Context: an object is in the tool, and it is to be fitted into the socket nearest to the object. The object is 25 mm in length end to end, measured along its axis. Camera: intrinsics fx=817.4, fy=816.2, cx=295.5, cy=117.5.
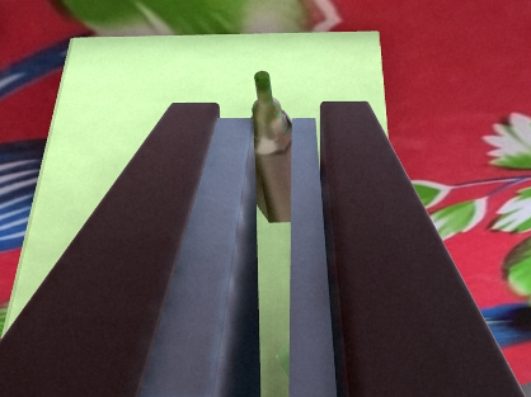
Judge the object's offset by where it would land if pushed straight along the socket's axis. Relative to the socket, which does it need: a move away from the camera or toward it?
toward

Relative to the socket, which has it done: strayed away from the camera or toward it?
away

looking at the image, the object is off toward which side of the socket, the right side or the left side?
the left side

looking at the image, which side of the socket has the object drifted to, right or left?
left

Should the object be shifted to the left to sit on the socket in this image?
No

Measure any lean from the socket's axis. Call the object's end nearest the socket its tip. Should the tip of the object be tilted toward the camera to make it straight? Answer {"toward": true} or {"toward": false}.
{"toward": true}
